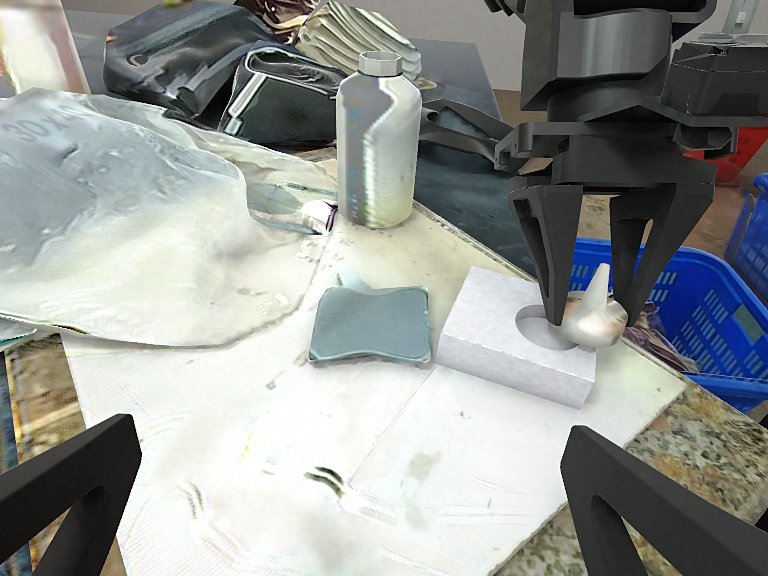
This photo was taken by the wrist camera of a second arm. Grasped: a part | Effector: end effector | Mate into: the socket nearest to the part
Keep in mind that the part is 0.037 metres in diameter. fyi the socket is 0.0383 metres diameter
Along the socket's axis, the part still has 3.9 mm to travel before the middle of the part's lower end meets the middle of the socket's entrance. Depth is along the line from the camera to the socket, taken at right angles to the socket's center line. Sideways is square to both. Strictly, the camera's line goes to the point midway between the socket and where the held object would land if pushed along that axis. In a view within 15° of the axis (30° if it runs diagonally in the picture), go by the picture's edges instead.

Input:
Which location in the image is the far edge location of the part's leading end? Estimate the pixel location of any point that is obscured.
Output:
(592, 311)
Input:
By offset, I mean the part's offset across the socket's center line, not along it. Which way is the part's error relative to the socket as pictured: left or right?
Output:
Right
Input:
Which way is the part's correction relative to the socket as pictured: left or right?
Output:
Left
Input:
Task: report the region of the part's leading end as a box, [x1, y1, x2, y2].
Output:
[552, 308, 621, 348]
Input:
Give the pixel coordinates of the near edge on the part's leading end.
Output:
(578, 345)
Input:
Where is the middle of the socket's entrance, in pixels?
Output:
(548, 326)
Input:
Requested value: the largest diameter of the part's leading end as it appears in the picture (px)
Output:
71
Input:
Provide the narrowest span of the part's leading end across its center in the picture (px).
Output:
37
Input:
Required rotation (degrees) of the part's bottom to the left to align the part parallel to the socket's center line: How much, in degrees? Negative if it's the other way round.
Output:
+6
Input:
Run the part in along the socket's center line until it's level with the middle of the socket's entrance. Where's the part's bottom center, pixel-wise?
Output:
(583, 332)
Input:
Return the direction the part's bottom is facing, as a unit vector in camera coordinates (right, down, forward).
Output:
[-0.01, 0.84, 0.54]
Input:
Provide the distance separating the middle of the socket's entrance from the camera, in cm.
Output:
28.4 cm
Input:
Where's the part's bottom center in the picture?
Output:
(585, 327)
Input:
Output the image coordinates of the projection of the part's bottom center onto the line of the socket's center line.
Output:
(550, 321)
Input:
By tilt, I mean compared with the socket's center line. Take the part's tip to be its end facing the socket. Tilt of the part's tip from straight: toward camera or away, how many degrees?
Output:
Toward, 3°
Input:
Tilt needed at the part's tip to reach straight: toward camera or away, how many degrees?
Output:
Away, 3°
